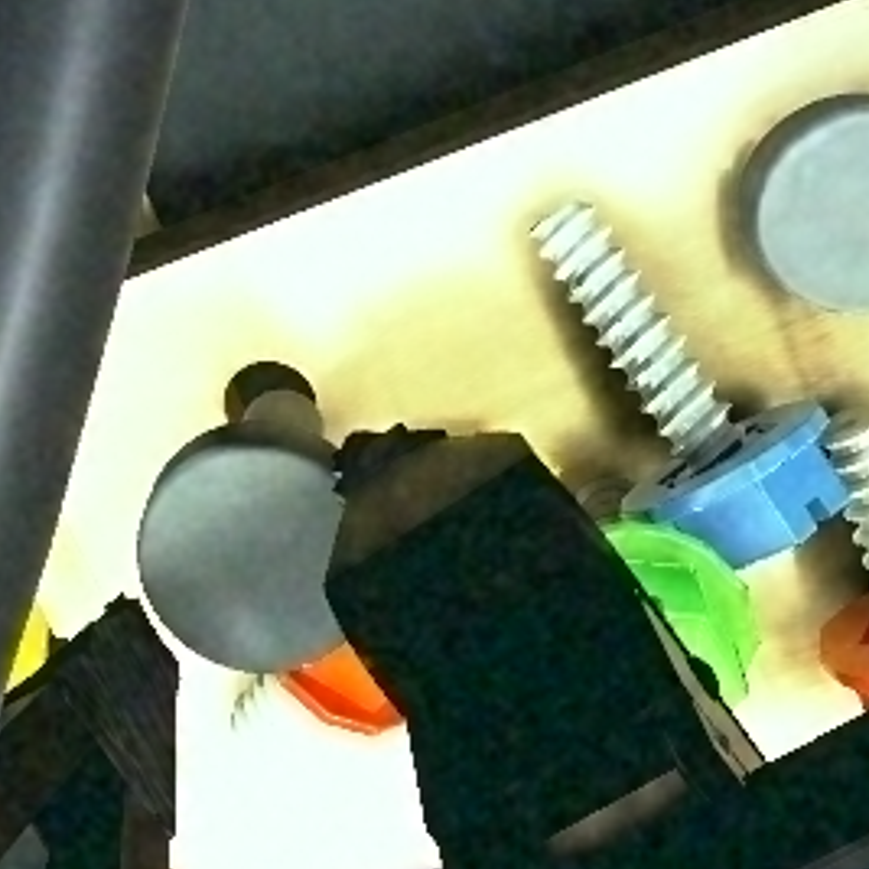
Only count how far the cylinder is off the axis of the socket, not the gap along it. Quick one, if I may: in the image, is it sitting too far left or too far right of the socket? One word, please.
right

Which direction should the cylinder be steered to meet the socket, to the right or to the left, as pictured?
It should be steered to the left.

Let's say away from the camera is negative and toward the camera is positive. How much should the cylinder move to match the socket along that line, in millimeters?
+2.0 mm

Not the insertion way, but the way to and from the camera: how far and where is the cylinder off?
2.0 mm too far from the camera

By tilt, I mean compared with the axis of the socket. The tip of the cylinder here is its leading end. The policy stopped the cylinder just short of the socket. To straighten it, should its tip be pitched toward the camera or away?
Its tip should be pitched toward the camera.

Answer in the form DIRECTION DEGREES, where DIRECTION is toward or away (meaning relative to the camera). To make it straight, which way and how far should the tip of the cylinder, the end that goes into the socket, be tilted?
toward 6

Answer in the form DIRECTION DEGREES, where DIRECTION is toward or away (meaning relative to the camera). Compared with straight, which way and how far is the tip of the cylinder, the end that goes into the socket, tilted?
away 6
